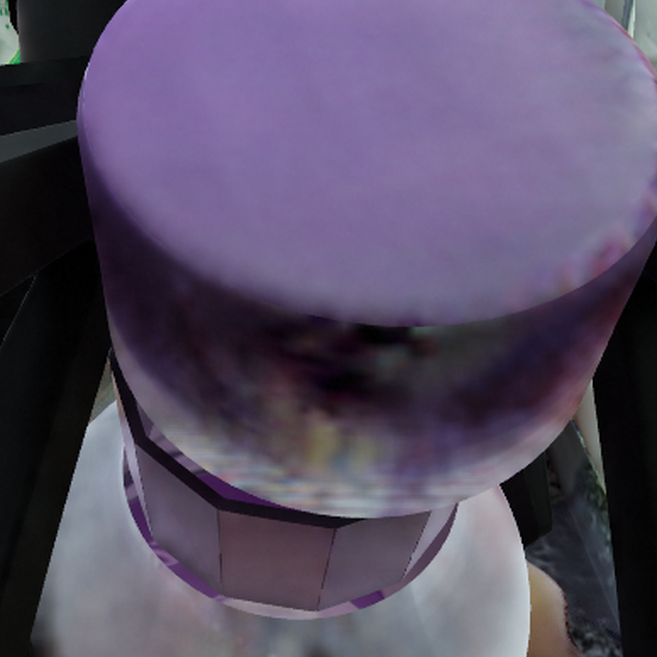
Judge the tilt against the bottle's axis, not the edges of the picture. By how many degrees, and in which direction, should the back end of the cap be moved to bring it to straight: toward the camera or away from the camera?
7°, away from the camera

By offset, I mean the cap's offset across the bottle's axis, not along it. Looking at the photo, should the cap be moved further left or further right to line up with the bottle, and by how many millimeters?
Further left, 4.2 mm

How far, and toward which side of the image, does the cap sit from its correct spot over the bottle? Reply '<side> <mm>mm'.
right 4.2mm

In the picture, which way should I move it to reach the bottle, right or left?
left
